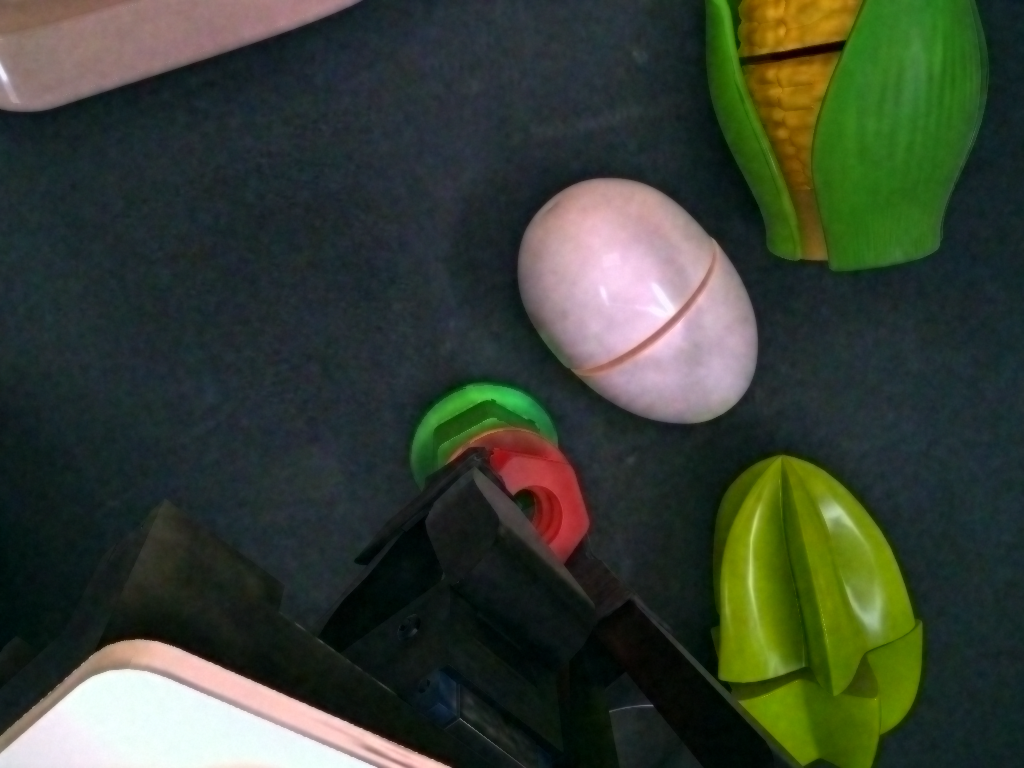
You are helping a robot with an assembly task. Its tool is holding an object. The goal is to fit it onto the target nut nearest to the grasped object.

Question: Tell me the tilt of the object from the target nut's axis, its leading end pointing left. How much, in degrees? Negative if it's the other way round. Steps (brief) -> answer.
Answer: Leading end at (504, 508)
10 mm back along its center line: (526, 516)
If it were straight, that would be at (511, 532)
The difference has a component of 18.6 px right
At about 4.97 px/mm, that's 18.6 / 4.97 = 3.7 mm
Its back end leans asin(3.7 / 10) = 22° that way, so its leading end points left
So: 22
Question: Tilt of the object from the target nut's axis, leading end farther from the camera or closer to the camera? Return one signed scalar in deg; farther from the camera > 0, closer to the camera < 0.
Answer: 12
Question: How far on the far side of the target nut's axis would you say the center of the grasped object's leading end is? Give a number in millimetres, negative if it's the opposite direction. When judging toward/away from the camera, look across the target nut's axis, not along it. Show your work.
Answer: Leading end at (504, 508), target nut at (491, 475)
Gap along the axis ≈ 10.6 mm
Pushed straight on, it lands at (497, 486)
Its miss has a component of 12.3 px farther from the camera
Scale that way ≈ 4.07 px/mm
Offset = 12.3 / 4.07 = 3.0 mm
So: 3.0
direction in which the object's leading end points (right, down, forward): [-0.44, -0.04, 0.90]
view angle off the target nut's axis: 27°
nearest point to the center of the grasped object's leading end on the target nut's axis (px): (497, 497)
